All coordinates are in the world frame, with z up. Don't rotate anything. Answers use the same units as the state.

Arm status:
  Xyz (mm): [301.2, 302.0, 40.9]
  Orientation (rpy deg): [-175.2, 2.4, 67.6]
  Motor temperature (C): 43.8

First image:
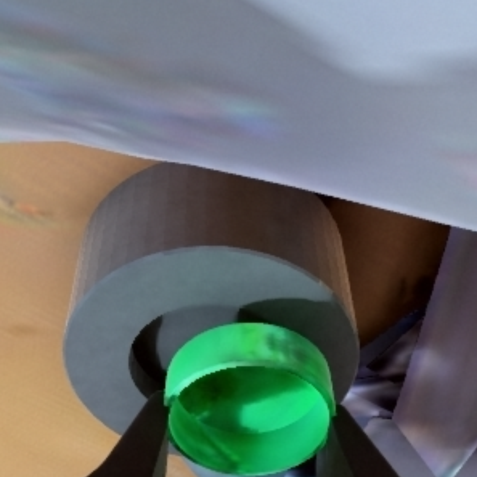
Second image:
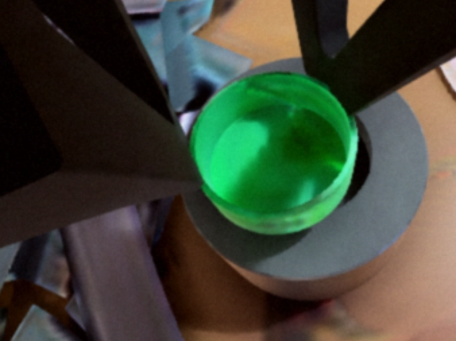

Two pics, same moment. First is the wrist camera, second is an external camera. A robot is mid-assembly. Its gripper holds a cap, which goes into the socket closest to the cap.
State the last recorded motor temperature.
43.8 C
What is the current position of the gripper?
[301.2, 302.0, 40.9]
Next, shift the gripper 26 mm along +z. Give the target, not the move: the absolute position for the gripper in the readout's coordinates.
[301.2, 302.0, 66.9]
